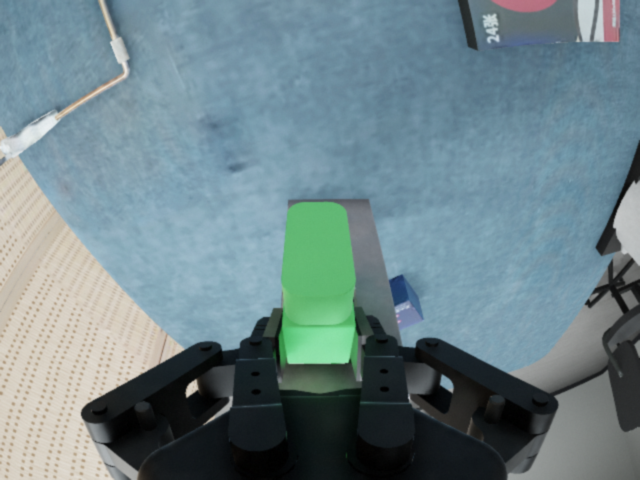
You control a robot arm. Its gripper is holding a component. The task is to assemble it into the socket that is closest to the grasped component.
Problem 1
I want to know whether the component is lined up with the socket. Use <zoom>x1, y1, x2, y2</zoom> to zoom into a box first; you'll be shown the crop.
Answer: <zoom>250, 200, 450, 400</zoom>
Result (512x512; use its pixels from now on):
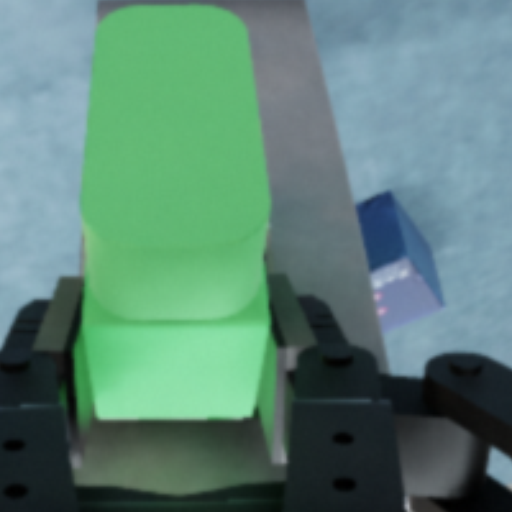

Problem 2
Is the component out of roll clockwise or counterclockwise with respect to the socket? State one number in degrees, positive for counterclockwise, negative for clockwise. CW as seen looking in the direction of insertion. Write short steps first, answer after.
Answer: Across its leading end, its midline runs from (101, 292) to (243, 291)
Matched to the socket, that would run from (101, 293) to (243, 291)
So it's rolled about 1° clockwise
So: -1

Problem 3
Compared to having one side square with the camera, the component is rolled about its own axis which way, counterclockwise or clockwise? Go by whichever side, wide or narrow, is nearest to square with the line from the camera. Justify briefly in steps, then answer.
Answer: Across its leading end, its midline runs from (101, 292) to (243, 291)
Square to the camera, that would run from (102, 290) to (243, 293)
So it's rolled about 2° counterclockwise
So: Counterclockwise

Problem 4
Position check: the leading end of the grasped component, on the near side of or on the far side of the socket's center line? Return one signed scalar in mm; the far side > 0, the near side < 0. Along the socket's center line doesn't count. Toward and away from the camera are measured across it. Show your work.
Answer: Leading end at (172, 292), socket at (207, 292)
Gap along the axis ≈ 4.8 mm
Pushed straight in, it lands at (172, 304)
Its miss has a component of 12.9 px to the near side
Scale that way ≈ 3.67 px/mm
Offset = 12.9 / 3.67 = 3.5 mm
So: -3.5

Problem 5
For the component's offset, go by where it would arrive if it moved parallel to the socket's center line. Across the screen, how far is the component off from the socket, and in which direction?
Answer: 7.8 mm to the left

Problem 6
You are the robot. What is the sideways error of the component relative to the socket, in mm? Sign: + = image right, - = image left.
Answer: -7.8 mm

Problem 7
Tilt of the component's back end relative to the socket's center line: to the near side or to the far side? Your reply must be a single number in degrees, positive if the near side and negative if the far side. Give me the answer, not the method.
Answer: -1

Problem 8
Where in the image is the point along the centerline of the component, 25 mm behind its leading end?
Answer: (174, 221)

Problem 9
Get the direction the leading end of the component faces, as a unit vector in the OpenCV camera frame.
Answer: [-0.02, 0.74, 0.67]

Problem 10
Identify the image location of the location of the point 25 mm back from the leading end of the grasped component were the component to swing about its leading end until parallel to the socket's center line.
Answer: (173, 223)
